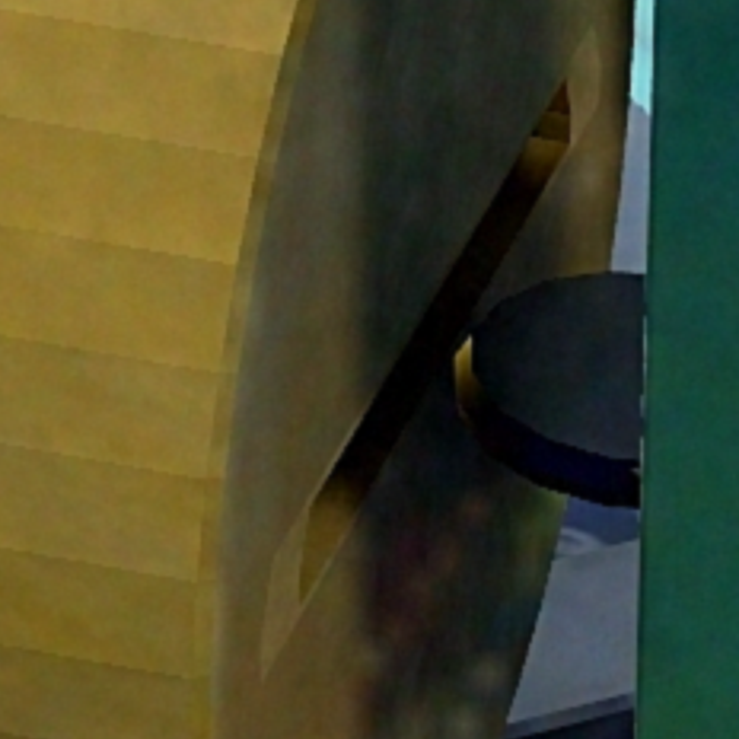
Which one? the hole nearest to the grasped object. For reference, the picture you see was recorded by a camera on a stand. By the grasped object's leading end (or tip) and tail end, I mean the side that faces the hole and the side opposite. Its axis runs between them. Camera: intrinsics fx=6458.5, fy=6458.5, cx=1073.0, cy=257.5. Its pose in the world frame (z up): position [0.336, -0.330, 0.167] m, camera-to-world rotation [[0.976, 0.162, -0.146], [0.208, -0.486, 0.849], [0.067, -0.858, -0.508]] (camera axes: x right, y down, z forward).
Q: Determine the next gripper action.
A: Swing the grasped object's tail end 6.7 deg toward the camera, pivoting on its leading end. Move the grasped object 1.4 mm up in the image and 2.0 mm away from the camera. Then push it straight in.
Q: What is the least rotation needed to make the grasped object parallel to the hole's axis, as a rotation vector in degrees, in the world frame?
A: [0, -5, -5]
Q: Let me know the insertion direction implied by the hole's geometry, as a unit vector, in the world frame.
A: [-1.00, 0.00, 0.00]
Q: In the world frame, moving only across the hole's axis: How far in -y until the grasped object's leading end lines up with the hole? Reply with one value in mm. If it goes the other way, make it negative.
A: -2.4
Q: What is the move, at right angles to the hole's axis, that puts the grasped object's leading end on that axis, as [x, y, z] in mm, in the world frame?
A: [0.0, 2.4, 0.1]
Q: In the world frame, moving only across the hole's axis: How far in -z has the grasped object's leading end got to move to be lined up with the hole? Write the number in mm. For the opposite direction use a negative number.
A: -0.1
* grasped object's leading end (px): [455, 353]
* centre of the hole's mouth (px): [443, 321]
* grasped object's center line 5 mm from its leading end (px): [559, 373]
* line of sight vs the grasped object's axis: 83.1 deg
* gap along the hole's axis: 1.3 mm
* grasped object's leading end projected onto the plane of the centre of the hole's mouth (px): [428, 348]
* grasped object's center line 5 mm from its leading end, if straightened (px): [557, 370]
